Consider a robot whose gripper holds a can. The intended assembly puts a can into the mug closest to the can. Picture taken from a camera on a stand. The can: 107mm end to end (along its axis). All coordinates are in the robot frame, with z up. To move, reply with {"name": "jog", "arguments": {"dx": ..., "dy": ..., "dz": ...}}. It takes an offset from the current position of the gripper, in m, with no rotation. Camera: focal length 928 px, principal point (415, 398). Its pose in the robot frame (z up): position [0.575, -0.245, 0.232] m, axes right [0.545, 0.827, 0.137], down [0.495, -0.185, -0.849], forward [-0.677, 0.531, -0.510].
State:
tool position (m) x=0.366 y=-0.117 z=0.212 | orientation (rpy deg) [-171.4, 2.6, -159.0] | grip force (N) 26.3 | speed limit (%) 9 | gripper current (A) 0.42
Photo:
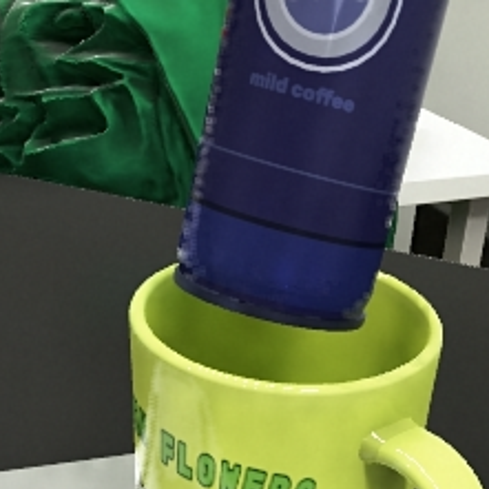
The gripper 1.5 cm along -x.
{"name": "jog", "arguments": {"dx": -0.015, "dy": 0.000, "dz": 0.000}}

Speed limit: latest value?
9%
